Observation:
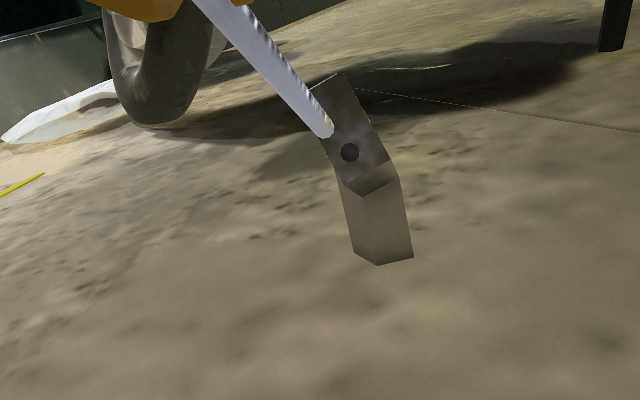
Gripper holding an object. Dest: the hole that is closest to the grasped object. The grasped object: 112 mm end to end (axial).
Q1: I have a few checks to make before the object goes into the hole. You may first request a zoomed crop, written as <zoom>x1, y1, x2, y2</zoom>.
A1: <zoom>280, 90, 380, 190</zoom>
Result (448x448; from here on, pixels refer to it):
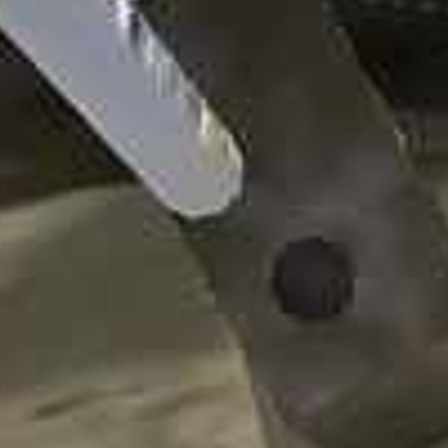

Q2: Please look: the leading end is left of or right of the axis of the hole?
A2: Left

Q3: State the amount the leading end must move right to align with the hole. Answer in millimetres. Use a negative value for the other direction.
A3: 3.1

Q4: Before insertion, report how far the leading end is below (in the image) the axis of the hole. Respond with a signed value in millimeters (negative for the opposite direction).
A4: -2.2

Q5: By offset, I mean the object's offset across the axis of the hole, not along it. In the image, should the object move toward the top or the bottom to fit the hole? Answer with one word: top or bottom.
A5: bottom

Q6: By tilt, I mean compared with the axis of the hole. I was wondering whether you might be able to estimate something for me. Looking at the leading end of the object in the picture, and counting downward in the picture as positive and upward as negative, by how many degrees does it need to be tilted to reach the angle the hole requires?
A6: -3°

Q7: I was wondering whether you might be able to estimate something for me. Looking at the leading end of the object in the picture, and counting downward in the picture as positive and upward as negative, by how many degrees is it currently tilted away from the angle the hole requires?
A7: +3°

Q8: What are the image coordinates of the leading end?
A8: (199, 173)

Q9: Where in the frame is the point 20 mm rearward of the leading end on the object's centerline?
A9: (133, 91)

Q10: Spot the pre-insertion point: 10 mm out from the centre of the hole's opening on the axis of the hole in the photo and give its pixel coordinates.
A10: (295, 259)

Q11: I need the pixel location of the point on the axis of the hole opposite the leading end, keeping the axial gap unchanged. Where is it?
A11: (246, 205)

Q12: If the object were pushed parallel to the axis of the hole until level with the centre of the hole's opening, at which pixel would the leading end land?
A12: (273, 253)
